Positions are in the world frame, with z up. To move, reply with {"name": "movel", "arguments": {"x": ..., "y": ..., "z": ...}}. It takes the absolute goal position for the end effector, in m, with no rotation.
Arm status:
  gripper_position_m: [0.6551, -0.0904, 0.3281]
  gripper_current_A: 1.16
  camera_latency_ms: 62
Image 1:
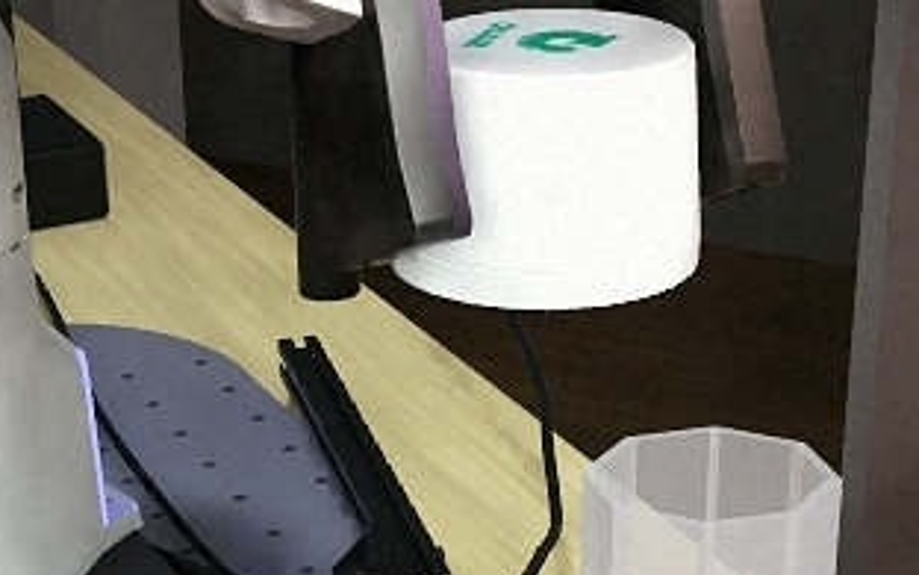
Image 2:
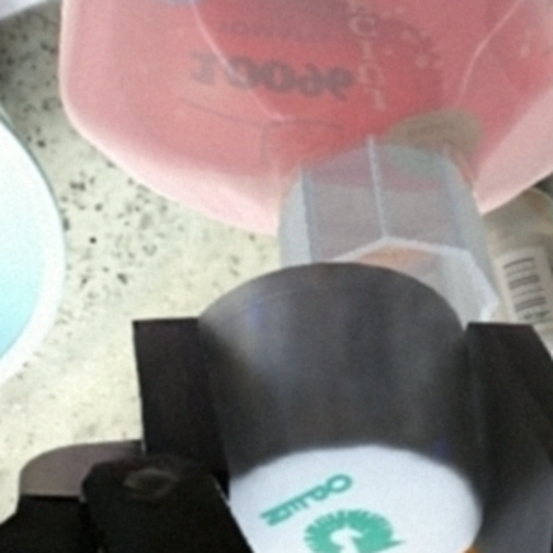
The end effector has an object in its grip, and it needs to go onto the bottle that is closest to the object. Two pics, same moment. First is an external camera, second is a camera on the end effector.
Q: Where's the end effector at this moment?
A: [0.6551, -0.0904, 0.3281]
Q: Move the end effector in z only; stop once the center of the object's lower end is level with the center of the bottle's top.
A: {"name": "movel", "arguments": {"x": 0.6551, "y": -0.0904, "z": 0.3056}}
